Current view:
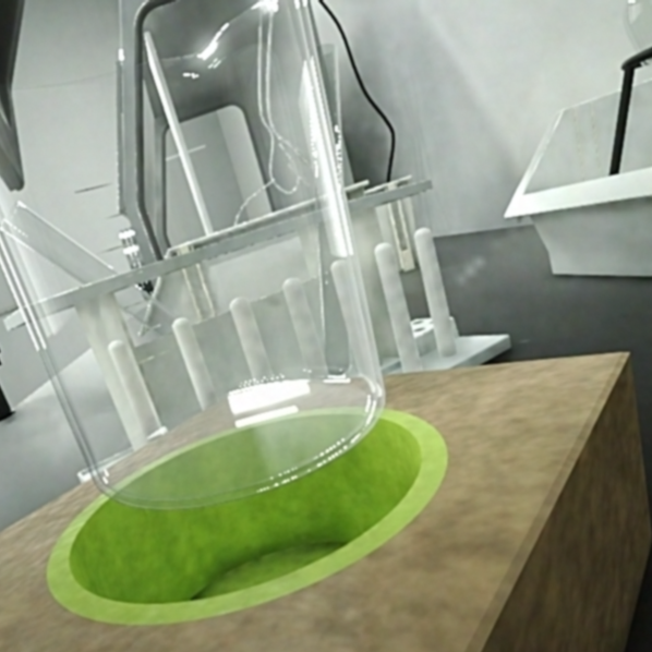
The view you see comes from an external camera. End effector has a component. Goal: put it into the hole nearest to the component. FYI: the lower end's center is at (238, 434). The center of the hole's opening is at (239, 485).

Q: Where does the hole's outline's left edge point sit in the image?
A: (71, 544)

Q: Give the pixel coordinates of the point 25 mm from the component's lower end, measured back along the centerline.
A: (208, 336)

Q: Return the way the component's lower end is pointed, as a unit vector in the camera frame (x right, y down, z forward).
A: [0.28, 0.90, 0.34]

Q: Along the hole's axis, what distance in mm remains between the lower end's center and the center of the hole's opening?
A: 4 mm

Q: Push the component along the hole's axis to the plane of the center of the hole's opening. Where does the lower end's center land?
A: (243, 448)

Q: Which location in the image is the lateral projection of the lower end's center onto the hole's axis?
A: (233, 469)

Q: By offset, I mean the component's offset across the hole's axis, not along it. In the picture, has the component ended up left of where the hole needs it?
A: No

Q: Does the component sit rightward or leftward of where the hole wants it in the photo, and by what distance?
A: Rightward, 4 mm

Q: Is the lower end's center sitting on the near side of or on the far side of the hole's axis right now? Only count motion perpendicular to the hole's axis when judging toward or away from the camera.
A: Far side

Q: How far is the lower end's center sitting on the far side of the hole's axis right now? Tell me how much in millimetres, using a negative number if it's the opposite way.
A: +22

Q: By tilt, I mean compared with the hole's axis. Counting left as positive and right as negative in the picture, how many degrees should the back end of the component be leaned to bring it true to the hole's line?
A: 2°

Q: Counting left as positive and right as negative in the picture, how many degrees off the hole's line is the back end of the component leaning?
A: -2°

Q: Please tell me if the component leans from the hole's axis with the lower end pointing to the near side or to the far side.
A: Far side
